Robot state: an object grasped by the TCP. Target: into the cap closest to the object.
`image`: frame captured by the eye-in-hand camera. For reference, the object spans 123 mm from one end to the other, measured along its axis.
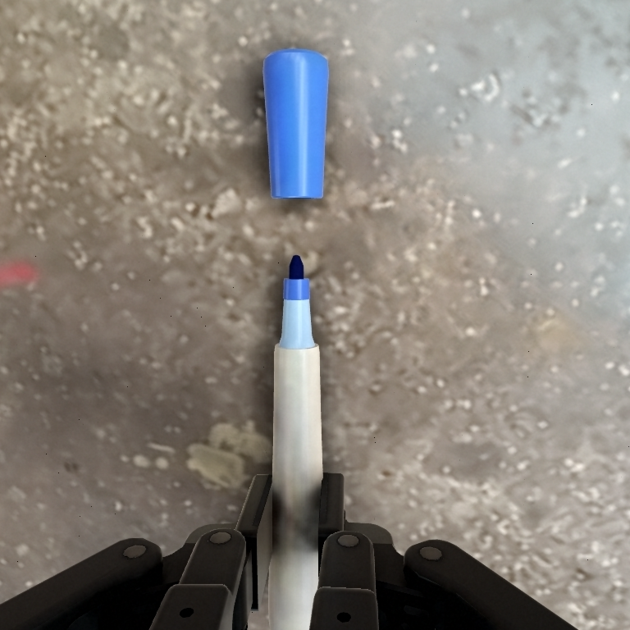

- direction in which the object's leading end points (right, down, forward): [0.00, -0.99, -0.13]

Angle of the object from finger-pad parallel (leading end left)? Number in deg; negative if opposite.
-1
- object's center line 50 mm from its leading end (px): (297, 416)
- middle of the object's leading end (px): (296, 254)
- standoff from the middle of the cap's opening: 16 mm
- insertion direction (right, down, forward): [0.00, -0.98, -0.22]
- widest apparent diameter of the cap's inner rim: 39 px
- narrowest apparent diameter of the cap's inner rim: 1 px
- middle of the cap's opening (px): (297, 198)

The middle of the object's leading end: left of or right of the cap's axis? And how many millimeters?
0 mm

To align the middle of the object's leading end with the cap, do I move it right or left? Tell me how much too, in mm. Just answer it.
0 mm
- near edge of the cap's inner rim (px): (297, 197)

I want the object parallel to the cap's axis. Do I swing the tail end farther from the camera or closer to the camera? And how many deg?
farther, 5°

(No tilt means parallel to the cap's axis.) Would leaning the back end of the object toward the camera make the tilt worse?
Yes
